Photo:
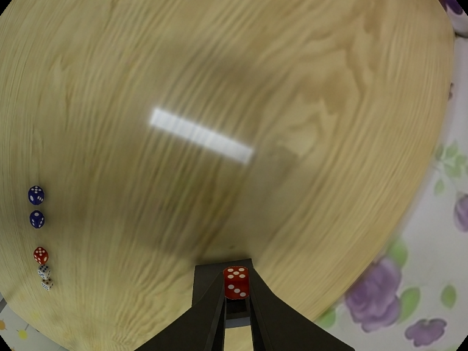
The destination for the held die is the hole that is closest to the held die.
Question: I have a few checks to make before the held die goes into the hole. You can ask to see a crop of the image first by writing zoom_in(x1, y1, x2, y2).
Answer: zoom_in(200, 230, 300, 330)
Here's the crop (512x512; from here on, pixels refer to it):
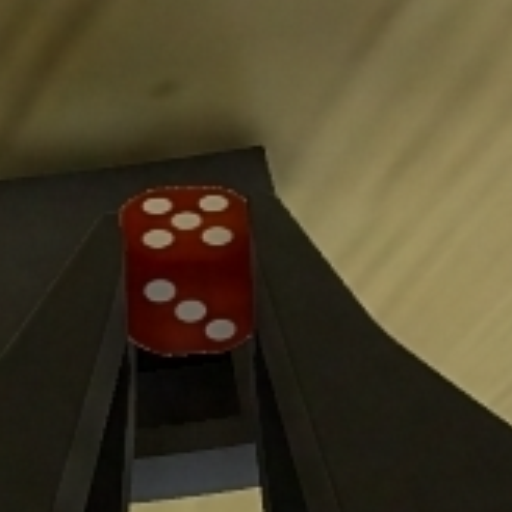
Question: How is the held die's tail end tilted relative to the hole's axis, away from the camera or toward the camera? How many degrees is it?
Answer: Away, 10°
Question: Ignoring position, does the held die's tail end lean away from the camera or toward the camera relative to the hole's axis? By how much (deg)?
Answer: Away, 10°
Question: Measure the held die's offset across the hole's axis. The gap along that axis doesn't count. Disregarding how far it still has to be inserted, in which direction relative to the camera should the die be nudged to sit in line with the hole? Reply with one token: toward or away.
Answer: away
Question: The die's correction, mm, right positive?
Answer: -3.1 mm
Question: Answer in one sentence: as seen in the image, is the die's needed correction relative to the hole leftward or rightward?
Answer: Its needed correction is leftward.
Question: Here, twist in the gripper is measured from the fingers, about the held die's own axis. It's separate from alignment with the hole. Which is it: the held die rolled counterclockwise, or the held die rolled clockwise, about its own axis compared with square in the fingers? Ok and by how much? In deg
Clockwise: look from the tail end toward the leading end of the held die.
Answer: Counterclockwise, 2°
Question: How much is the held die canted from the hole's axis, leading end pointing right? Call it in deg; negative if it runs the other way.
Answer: -7
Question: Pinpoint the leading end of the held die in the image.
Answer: (189, 315)
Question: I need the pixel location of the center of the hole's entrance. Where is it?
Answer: (175, 377)
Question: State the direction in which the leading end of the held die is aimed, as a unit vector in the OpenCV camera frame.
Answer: [0.03, 0.99, 0.14]
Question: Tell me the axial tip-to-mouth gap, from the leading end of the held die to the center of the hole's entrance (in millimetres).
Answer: 17.2 mm
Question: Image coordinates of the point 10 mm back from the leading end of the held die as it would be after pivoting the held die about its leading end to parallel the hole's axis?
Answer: (178, 260)
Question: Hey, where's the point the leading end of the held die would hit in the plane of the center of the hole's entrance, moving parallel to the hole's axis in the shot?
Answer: (205, 394)
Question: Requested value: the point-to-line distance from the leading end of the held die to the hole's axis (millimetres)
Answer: 4.7 mm
